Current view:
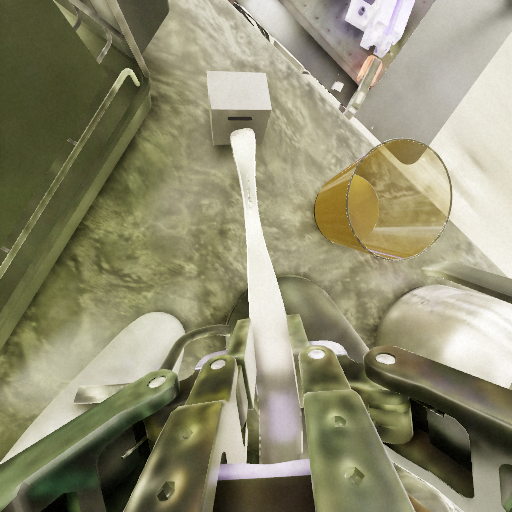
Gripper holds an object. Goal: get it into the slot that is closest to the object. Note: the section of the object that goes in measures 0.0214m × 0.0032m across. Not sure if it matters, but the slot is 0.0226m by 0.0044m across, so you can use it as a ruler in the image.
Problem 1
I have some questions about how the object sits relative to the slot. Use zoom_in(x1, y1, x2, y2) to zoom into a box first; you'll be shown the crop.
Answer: zoom_in(150, 70, 290, 210)
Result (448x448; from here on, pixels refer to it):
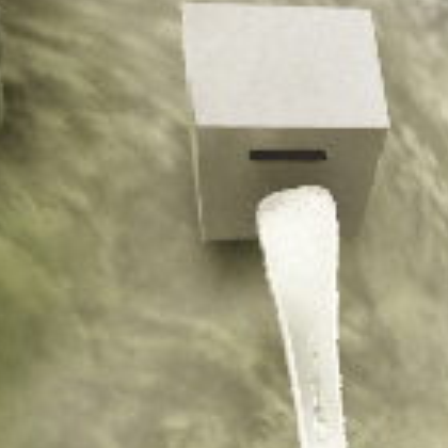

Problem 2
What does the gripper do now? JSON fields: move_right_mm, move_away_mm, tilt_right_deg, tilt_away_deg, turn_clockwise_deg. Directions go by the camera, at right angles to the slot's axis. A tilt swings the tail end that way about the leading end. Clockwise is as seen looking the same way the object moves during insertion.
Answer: {"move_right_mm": 0.2, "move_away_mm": 2.6, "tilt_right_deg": 0, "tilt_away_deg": 20, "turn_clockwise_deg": 14}
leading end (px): (293, 191)
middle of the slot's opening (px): (288, 155)
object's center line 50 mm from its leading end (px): (308, 314)
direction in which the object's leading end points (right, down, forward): [-0.11, -0.87, 0.48]
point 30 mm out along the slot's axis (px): (302, 251)
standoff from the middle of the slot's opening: 0.0135 m
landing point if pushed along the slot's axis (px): (286, 148)
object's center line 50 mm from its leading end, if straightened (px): (316, 360)
